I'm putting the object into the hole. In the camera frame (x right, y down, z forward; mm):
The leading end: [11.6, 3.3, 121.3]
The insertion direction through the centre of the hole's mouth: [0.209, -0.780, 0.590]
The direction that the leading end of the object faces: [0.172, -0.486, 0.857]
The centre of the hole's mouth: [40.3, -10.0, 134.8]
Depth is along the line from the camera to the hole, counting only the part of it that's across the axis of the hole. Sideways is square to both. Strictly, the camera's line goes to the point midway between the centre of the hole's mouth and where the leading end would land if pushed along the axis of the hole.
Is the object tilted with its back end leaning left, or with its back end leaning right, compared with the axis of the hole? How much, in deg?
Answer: 3° right

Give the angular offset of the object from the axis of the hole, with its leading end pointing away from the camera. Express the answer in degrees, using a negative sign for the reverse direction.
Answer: 23

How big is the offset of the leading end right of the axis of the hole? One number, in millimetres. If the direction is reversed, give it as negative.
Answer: -23.8

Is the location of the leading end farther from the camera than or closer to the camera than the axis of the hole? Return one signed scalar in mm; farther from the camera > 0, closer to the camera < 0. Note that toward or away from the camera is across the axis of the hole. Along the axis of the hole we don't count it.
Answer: -4.8
